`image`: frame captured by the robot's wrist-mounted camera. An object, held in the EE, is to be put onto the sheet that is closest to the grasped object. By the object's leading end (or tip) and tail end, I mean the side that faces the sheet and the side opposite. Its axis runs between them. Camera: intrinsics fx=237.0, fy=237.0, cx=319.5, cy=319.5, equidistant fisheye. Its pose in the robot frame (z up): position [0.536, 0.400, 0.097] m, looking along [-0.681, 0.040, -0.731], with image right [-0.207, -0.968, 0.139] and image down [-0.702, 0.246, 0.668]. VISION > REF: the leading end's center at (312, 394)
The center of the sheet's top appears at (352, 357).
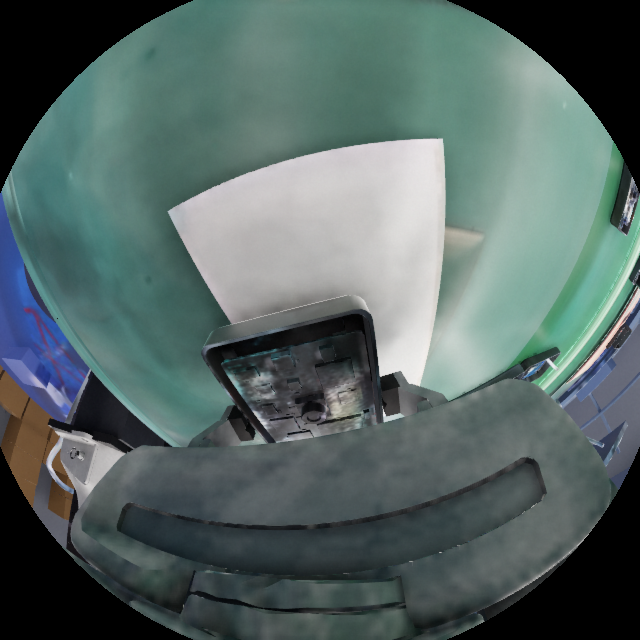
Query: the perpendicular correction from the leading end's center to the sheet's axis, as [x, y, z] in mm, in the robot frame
[-3.7, -29.1, 0.0]
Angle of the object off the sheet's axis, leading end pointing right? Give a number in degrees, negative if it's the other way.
2.4
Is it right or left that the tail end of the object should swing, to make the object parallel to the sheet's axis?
right
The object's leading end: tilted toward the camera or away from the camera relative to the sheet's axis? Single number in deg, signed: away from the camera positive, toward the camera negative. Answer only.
11.1
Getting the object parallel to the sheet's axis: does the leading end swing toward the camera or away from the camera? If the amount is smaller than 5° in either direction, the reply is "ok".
toward
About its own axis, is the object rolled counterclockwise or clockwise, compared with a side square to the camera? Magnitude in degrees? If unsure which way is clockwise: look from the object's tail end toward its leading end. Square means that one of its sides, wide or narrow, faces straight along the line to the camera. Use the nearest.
counterclockwise, 12.7°
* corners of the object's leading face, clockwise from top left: (209, 328), (359, 290), (379, 429), (287, 446)
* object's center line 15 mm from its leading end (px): (313, 414)
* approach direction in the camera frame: [-0.14, -0.67, 0.73]
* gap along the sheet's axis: 22.3 mm
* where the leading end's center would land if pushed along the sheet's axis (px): (308, 365)
